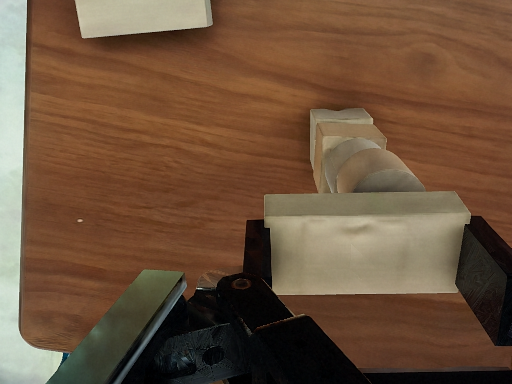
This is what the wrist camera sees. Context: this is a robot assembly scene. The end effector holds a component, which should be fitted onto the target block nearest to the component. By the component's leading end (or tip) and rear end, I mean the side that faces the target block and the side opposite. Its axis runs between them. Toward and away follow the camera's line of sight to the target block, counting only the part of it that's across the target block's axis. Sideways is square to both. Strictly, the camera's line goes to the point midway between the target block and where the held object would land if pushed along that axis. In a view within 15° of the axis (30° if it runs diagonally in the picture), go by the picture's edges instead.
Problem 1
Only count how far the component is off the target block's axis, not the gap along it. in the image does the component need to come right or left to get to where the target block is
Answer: right

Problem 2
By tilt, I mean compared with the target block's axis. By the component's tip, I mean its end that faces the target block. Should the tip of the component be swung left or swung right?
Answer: It should be swung left.

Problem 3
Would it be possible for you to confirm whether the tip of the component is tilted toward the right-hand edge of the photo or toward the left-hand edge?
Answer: It is tilted toward the right-hand edge.

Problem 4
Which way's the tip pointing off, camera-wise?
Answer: Toward the camera.

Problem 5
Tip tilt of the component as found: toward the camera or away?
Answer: As found, the tip is tilted 6° toward the camera.
